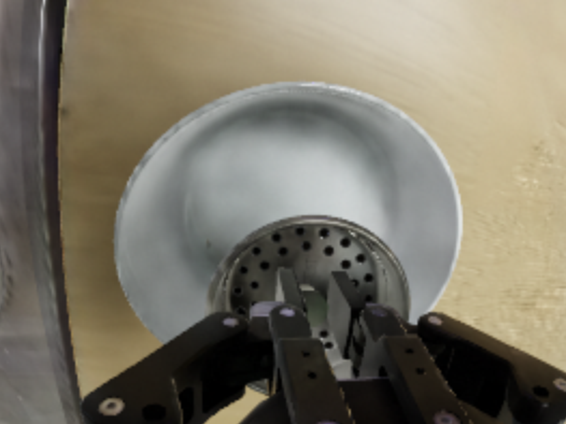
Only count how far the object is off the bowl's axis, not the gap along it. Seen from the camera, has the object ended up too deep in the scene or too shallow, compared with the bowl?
Too shallow

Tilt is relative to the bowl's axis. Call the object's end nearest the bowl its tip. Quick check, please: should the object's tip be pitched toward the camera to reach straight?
Yes

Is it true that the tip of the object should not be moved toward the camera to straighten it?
No

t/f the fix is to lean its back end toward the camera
false
